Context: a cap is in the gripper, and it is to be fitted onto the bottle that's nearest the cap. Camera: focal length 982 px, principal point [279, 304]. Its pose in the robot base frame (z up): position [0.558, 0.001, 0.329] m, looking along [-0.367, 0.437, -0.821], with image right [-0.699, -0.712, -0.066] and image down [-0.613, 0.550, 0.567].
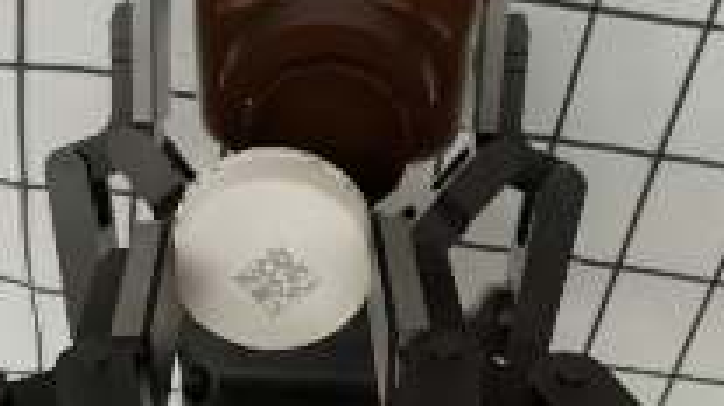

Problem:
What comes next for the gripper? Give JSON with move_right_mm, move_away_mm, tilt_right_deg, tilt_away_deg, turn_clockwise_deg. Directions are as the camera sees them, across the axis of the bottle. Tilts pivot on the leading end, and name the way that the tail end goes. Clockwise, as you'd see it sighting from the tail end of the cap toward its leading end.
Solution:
{"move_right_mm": 8.4, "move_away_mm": -17.9, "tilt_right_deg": -3, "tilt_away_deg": -1, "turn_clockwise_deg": 0}

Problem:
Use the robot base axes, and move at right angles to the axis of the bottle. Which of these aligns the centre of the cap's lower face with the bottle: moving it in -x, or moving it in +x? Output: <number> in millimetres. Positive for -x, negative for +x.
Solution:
-5.3

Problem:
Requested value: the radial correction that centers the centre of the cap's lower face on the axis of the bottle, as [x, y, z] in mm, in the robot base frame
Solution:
[5.3, -19.1, 0.0]

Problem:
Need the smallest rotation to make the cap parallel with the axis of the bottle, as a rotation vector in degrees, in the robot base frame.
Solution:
[-2, 3, 0]
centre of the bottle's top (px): [326, 145]
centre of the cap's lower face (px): [273, 236]
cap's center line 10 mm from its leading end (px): [272, 263]
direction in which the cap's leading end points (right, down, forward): [0.01, -0.58, 0.81]
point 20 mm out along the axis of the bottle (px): [323, 195]
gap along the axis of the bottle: 5.4 mm
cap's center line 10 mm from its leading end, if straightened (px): [269, 263]
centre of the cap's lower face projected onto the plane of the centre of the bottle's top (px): [275, 222]
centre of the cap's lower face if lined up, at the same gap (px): [325, 158]
